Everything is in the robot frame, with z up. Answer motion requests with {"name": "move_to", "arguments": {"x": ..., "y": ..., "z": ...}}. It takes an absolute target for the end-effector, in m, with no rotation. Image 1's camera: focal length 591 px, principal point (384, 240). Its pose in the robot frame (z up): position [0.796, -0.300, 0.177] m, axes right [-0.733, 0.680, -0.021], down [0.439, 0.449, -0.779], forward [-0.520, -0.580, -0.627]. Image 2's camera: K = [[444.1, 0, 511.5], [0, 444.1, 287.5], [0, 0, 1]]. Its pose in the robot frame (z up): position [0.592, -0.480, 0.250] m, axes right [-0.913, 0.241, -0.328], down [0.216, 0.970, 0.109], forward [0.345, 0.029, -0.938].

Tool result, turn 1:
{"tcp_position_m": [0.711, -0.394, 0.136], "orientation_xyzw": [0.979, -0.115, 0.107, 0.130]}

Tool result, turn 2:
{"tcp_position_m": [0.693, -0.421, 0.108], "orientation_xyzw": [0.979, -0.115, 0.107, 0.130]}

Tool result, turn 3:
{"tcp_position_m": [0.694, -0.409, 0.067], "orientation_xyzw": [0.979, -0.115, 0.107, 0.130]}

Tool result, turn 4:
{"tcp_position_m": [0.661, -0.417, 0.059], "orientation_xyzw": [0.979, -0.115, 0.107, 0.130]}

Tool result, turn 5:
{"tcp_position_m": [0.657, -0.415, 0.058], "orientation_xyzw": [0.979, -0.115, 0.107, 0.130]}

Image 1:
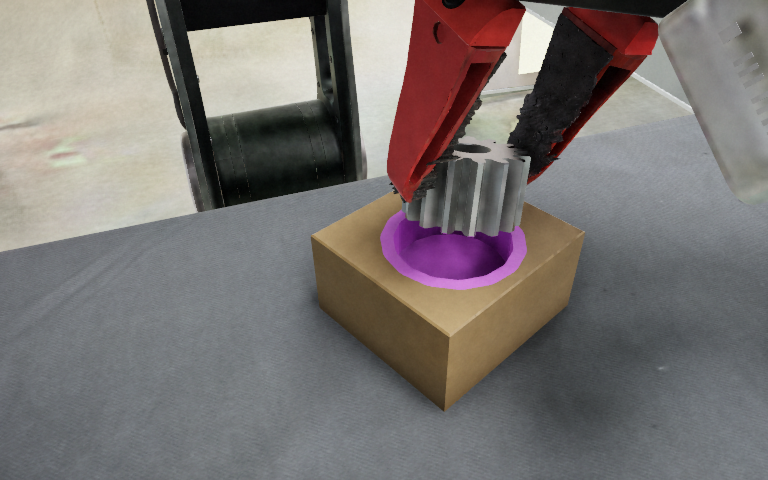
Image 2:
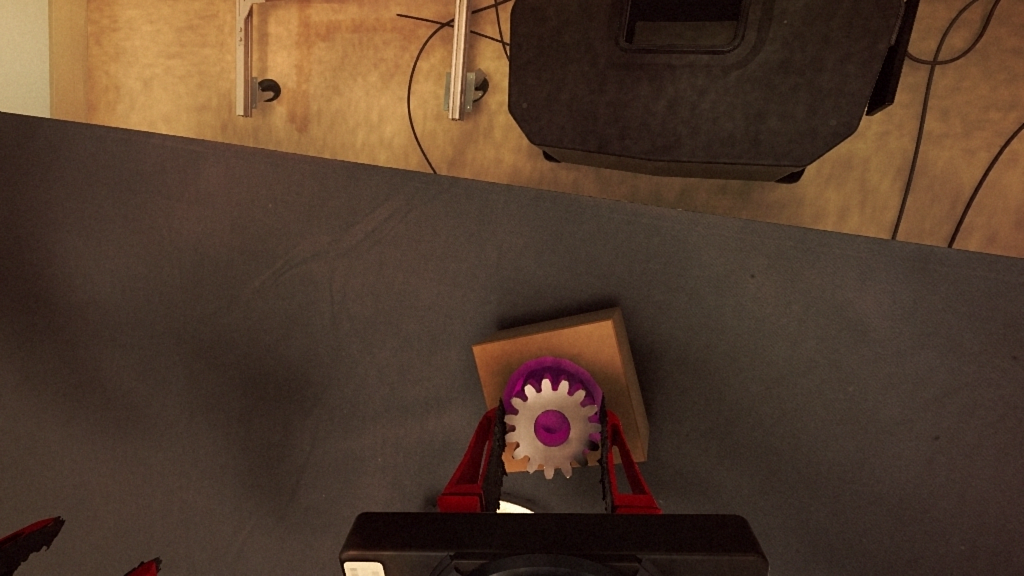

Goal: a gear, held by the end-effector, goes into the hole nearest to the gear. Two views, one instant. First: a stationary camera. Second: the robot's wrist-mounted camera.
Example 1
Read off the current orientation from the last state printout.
[0.979, -0.115, 0.107, 0.130]
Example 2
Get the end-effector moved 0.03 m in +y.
{"name": "move_to", "arguments": {"x": 0.657, "y": -0.385, "z": 0.058}}
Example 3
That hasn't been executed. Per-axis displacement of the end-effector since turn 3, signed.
[-0.037, -0.006, -0.009]
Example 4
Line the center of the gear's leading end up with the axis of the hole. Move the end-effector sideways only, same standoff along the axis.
{"name": "move_to", "arguments": {"x": 0.659, "y": -0.416, "z": 0.058}}
